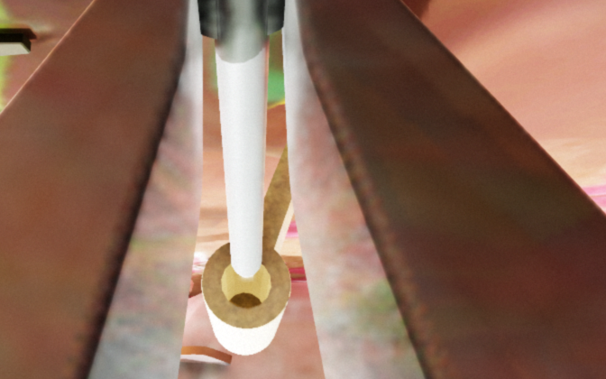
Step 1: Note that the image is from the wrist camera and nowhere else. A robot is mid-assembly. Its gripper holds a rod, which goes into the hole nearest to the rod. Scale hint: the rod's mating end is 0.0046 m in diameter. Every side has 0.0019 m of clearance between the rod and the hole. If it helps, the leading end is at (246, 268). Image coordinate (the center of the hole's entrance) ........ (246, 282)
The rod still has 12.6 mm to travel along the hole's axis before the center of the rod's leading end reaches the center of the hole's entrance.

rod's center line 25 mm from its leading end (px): (245, 208)
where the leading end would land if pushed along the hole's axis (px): (245, 282)

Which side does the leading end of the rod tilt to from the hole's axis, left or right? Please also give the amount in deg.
right, 1°

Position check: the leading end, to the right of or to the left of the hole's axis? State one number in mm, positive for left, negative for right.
0.0

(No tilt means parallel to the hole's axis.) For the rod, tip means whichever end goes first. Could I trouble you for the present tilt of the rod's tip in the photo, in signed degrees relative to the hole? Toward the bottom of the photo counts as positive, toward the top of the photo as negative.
+7°

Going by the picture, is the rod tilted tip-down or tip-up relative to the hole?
tip-down
